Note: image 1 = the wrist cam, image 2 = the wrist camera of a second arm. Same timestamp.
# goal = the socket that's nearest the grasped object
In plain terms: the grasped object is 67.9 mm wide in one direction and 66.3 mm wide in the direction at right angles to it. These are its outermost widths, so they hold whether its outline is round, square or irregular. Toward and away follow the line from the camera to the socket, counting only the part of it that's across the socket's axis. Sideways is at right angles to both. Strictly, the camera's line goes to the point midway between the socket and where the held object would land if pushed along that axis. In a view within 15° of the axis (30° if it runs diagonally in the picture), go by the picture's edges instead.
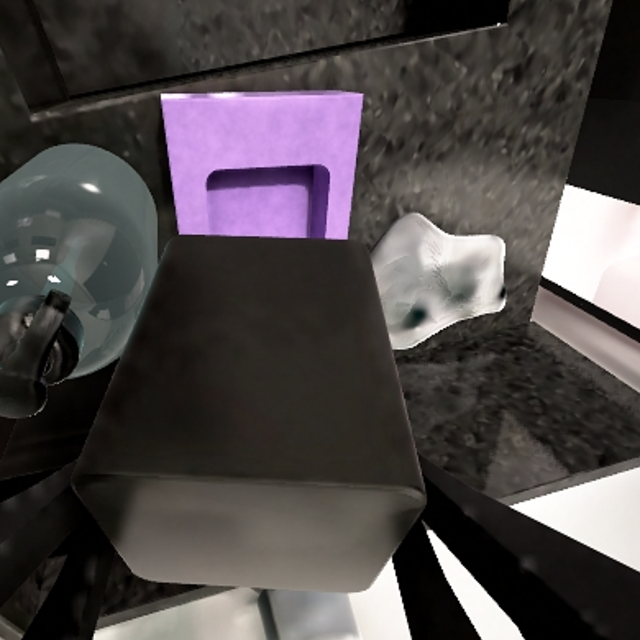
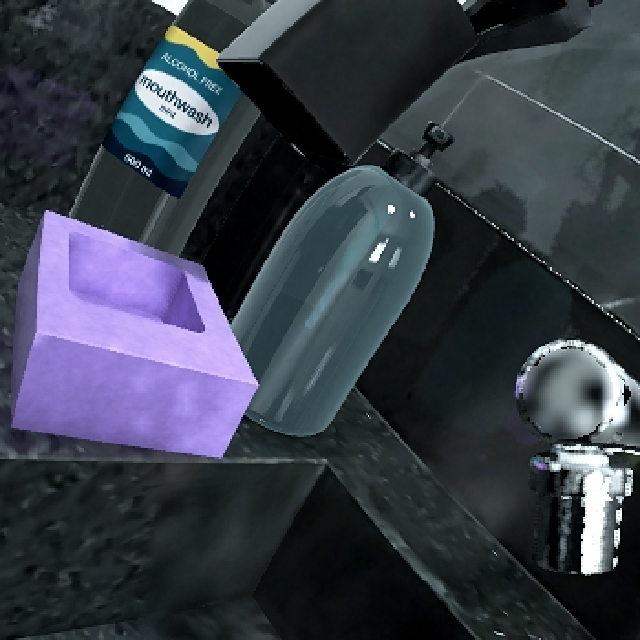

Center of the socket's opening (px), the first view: [269, 230]
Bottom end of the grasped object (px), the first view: [266, 315]
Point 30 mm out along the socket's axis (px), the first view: [281, 248]
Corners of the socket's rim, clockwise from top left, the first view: [204, 170], [331, 163], [322, 278], [214, 288]
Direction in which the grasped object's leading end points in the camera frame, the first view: [0.05, -0.72, 0.69]
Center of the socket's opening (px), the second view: [133, 280]
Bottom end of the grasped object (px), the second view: [280, 110]
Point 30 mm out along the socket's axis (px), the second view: [161, 222]
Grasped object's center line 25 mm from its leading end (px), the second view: [319, 71]
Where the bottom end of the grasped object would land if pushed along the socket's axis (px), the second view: [173, 293]
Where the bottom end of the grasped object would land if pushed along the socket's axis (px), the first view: [230, 232]

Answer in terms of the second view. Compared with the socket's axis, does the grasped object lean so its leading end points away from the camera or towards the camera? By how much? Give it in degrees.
15.0° towards

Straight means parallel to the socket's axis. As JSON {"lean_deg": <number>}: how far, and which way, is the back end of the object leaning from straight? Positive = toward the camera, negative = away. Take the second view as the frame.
{"lean_deg": -15.0}

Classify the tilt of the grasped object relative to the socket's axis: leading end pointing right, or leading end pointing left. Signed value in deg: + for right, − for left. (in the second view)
-10.1

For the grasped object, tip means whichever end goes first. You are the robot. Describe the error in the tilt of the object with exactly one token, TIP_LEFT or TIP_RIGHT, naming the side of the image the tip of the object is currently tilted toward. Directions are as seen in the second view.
TIP_LEFT

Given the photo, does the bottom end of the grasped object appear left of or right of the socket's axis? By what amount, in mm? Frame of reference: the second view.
21.3 mm right

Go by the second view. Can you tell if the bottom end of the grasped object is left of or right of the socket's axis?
Right

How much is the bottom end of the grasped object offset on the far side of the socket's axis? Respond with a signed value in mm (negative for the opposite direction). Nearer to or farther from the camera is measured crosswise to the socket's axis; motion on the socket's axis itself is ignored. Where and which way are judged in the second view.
7.3

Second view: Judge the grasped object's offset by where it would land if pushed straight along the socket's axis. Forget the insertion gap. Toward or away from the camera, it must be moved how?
Toward the camera
